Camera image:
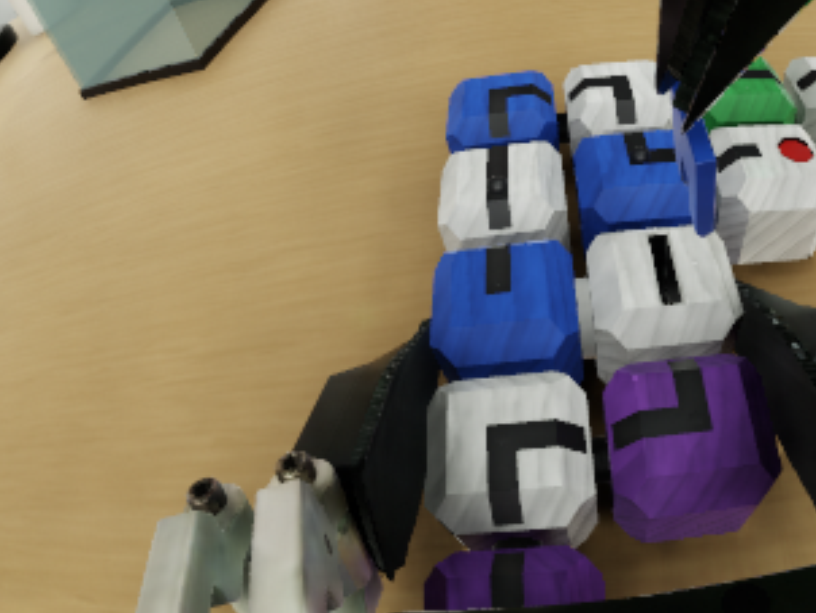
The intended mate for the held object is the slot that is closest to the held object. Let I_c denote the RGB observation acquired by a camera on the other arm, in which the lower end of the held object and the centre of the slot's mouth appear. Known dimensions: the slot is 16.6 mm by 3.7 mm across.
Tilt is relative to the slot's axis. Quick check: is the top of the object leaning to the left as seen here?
Yes.
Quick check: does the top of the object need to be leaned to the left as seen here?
No.
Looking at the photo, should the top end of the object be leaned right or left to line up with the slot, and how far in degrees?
Right, 4.3°
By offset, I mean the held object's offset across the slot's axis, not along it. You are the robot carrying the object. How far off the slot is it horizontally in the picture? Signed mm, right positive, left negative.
+4.1 mm
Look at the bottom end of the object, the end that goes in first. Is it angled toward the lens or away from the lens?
away
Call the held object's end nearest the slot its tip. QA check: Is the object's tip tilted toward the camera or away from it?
The tip is tilted 13.1° away from the camera.
